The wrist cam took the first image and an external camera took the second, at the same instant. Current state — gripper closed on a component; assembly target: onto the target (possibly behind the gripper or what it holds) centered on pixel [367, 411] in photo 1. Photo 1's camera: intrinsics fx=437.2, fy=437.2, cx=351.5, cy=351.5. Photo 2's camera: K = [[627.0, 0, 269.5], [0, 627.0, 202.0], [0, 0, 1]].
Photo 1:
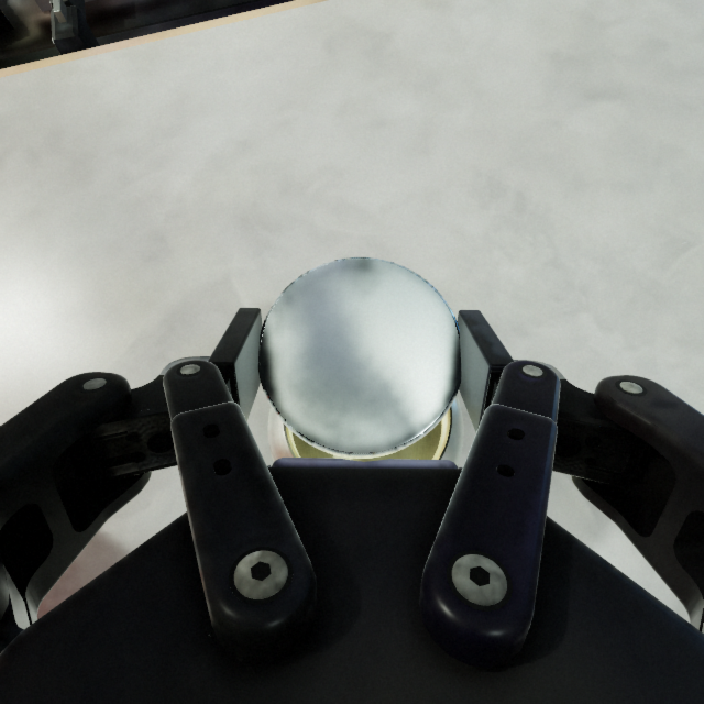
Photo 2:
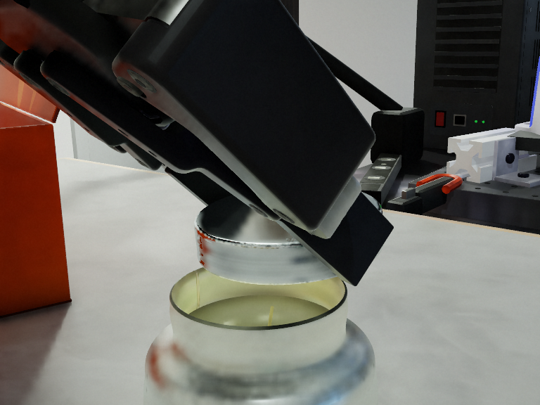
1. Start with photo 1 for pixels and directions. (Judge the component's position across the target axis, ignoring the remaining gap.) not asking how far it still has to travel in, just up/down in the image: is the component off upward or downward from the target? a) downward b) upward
b
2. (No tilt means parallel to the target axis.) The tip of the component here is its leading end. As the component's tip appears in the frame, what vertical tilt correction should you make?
Tip tilted down
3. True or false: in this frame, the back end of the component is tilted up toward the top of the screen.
False
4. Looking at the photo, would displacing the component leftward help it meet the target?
No
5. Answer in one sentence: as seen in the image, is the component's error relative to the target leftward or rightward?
Its error is leftward.
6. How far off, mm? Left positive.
2.6 mm
